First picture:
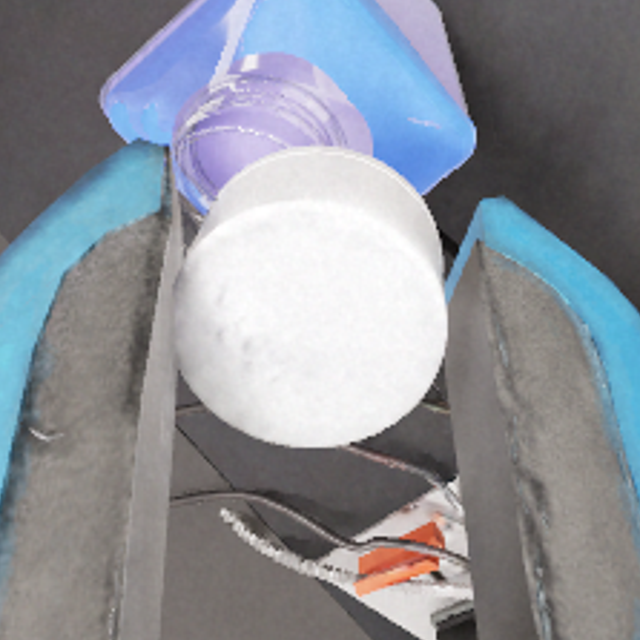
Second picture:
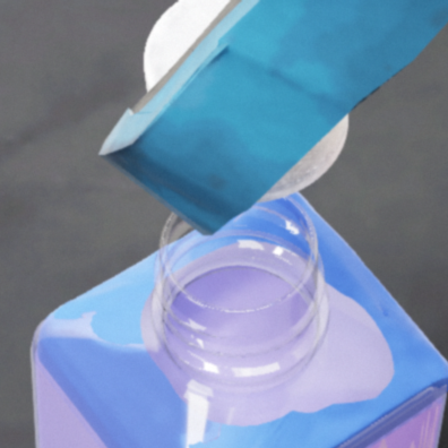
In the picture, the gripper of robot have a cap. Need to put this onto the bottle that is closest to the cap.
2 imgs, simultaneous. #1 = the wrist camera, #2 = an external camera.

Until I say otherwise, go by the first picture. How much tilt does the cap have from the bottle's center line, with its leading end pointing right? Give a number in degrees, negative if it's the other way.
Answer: +2
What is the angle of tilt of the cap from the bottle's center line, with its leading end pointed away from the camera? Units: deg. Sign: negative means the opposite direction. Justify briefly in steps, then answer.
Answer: If it were straight, the cap would be seen about 33° from end-on
It's seen about 26° from end-on
Its rear end leans 33 - 26 = 7° toward the camera, so its leading end points away from the camera
=> +7
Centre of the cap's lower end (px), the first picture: [320, 261]
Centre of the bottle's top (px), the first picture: [240, 206]
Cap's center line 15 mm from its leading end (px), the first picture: [311, 304]
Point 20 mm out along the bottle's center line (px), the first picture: [219, 262]
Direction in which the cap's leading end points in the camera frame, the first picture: [0.02, -0.31, 0.95]
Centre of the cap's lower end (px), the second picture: [250, 124]
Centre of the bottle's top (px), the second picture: [238, 244]
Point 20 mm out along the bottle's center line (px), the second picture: [242, 188]
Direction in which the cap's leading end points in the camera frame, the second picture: [0.07, 0.57, 0.82]
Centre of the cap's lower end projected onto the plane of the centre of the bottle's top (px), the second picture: [246, 179]
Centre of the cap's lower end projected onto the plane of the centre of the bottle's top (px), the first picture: [328, 207]
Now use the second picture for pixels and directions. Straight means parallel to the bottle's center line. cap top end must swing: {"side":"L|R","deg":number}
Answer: {"side":"R","deg":7}
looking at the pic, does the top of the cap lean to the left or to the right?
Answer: left
